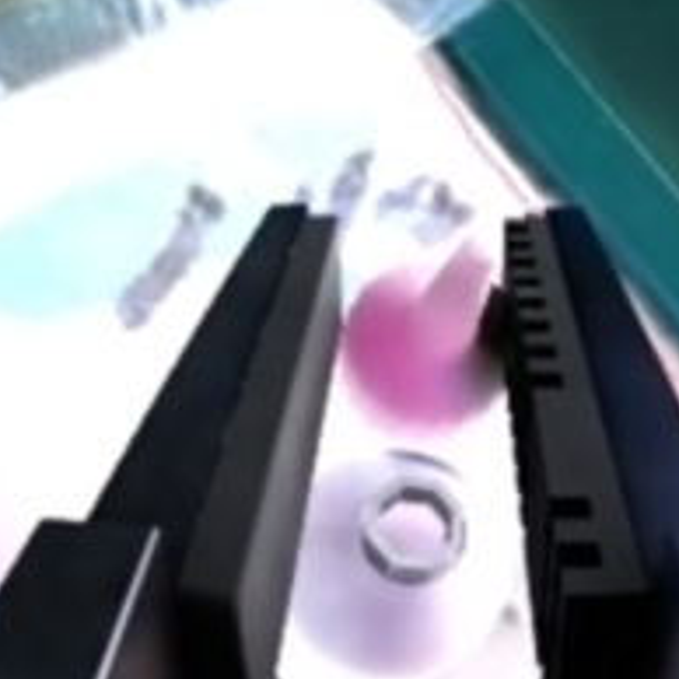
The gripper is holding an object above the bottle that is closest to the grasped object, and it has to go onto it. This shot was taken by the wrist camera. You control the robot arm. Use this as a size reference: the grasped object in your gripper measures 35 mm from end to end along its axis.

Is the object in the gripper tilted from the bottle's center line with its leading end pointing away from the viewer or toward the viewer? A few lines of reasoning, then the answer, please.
Leading end at (418, 364)
30 mm back along its center line: (465, 266)
If it were straight, that would be at (459, 188)
The difference has a component of 67.7 px toward the viewer
At about 11.2 px/mm, that's 67.7 / 11.2 = 6.0 mm
Its upper end leans asin(6.0 / 30) = 12° that way, so its leading end points away from the viewer
So: Away
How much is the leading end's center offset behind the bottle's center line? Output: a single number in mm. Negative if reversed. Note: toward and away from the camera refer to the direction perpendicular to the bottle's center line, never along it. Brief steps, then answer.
Leading end at (418, 364), bottle at (415, 521)
Gap along the axis ≈ 32.7 mm
Pushed straight on, it lands at (392, 476)
Its miss has a component of 37.5 px away from the viewer
Scale that way ≈ 7.43 px/mm
Offset = 37.5 / 7.43 = 5.0 mm
So: 5.0
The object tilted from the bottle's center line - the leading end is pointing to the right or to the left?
Left
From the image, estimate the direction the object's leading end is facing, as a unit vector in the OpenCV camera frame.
[-0.18, 0.32, 0.93]
